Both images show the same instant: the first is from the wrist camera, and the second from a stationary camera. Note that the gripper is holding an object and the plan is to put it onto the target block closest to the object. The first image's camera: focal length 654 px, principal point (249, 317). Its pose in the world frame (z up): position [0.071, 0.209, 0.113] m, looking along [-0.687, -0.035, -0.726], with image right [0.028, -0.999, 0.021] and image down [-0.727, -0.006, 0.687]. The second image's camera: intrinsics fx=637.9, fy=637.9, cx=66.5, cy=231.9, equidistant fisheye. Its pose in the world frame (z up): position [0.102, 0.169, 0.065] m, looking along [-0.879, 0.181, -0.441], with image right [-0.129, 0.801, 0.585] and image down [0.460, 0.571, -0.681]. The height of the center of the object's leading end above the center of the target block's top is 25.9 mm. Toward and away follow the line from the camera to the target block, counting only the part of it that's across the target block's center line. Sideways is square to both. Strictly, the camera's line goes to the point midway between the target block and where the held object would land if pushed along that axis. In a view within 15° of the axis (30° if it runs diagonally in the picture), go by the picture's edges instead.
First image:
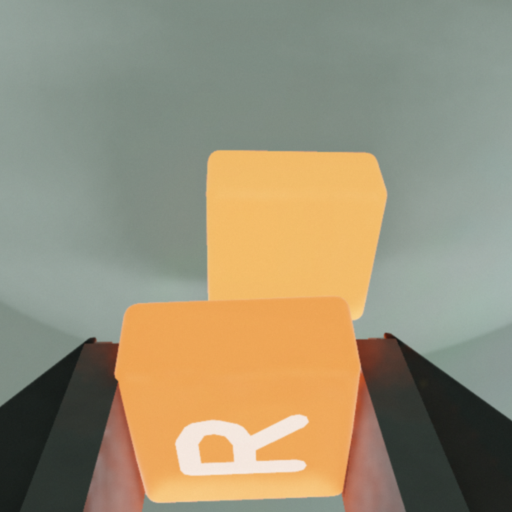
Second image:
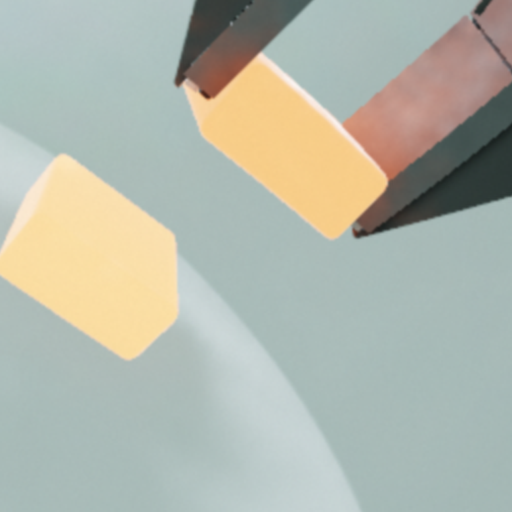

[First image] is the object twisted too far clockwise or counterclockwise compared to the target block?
counterclockwise

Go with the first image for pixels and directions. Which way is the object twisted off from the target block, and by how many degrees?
Counterclockwise, 4°

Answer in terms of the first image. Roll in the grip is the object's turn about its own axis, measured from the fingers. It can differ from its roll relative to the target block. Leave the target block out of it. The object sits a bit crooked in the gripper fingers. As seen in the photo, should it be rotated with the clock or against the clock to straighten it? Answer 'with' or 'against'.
with

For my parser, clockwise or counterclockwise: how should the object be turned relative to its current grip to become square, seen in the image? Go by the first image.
clockwise

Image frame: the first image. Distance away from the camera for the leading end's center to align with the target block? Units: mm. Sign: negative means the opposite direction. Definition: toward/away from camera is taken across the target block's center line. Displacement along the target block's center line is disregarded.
1

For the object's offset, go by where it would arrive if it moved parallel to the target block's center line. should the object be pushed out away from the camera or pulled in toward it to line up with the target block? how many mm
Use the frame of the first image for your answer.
pushed out away from the camera, 1 mm

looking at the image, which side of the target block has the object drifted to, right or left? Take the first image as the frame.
left
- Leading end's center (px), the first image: (240, 367)
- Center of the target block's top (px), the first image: (292, 263)
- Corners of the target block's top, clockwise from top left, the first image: (207, 190), (389, 192), (362, 323), (209, 323)
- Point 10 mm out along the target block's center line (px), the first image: (296, 299)
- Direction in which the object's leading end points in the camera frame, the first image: [-0.02, -0.70, 0.72]
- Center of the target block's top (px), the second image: (118, 225)
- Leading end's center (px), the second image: (251, 156)
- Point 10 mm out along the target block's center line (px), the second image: (152, 187)
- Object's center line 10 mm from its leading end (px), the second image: (289, 114)
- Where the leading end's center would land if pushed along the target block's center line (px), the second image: (158, 255)
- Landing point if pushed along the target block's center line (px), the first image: (239, 262)
